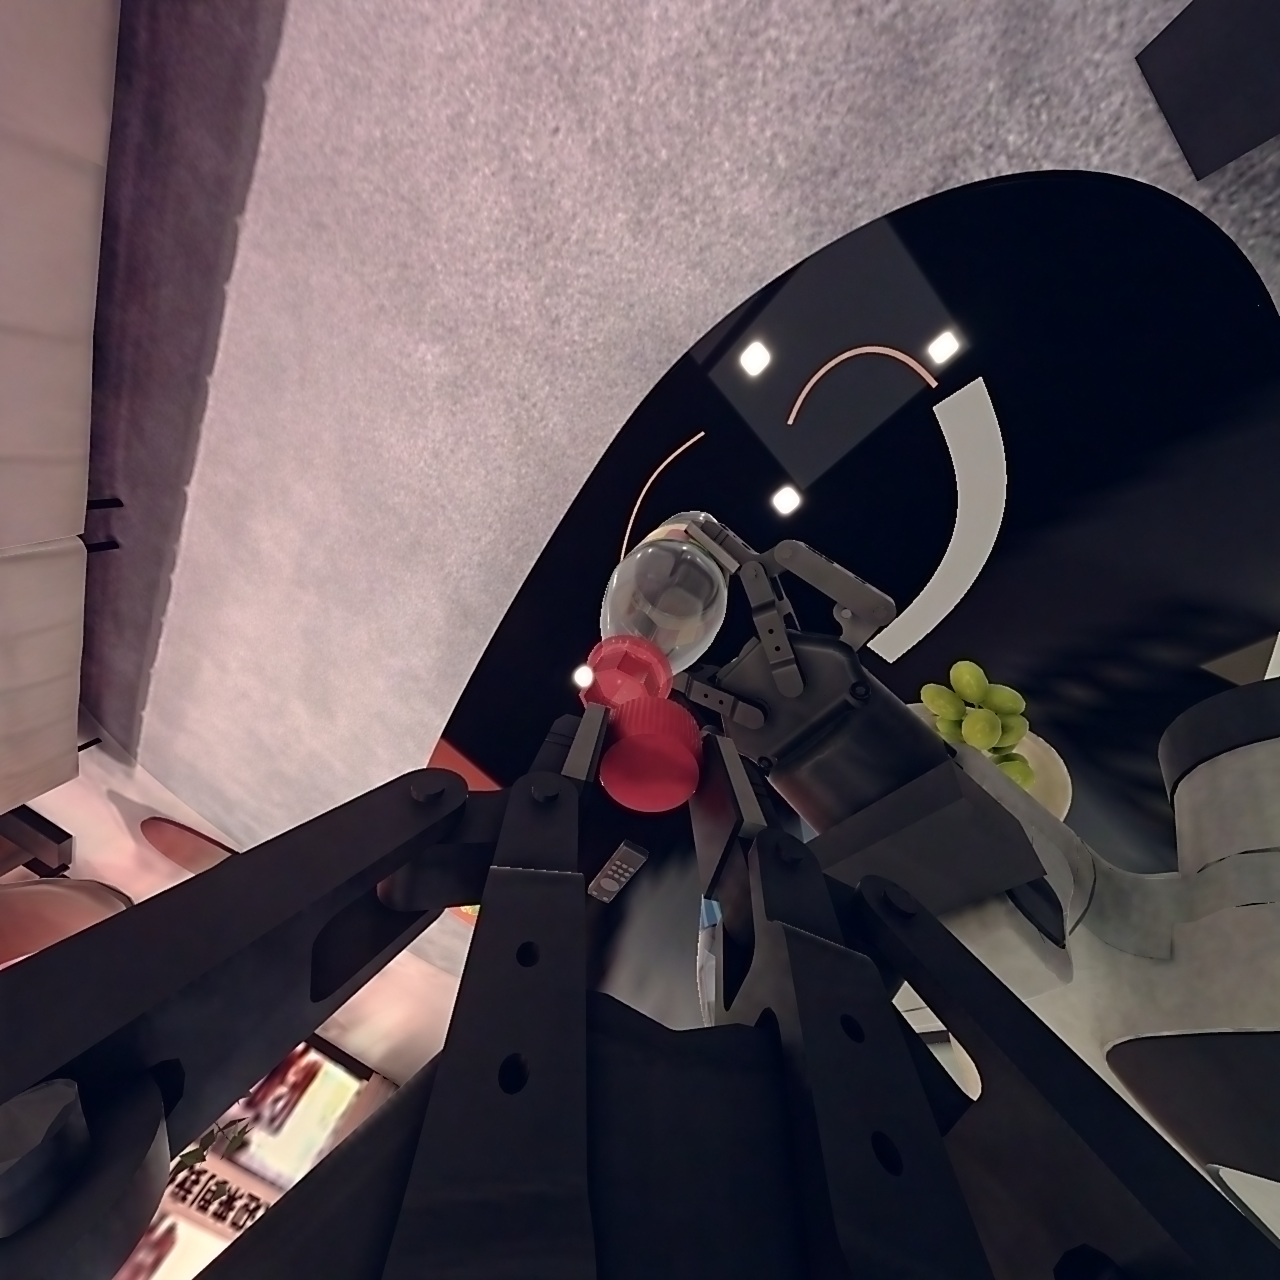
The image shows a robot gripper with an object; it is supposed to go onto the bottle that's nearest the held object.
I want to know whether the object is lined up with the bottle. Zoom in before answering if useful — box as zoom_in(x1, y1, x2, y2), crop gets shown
zoom_in(540, 570, 800, 830)
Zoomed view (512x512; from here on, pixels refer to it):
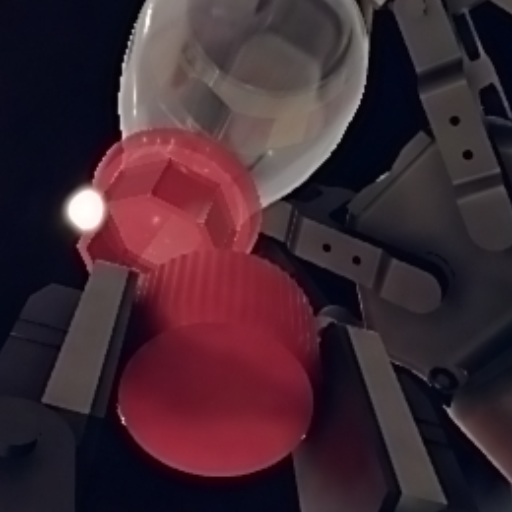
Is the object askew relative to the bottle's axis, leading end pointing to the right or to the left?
left
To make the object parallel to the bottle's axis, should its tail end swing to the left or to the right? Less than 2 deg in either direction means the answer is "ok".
left
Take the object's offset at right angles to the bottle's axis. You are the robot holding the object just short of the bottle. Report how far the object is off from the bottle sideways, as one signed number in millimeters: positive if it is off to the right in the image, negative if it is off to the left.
+14.7 mm
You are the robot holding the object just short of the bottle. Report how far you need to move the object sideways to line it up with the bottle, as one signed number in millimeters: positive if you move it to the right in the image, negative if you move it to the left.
-14.7 mm
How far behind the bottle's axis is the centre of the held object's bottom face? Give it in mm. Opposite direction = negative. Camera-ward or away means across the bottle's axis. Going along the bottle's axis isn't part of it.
3.0
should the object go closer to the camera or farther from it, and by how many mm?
closer to the camera, 3.0 mm
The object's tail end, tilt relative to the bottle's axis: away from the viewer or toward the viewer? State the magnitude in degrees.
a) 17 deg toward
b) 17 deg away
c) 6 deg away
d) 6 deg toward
d
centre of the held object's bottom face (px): (219, 331)
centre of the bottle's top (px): (149, 259)
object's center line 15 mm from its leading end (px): (215, 398)
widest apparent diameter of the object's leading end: 192 px
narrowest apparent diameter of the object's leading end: 158 px
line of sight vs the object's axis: 37 deg
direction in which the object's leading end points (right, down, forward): [0.06, -0.38, 0.92]
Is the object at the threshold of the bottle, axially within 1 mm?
no
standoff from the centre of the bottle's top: 6.6 mm
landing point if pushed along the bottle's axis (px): (227, 305)
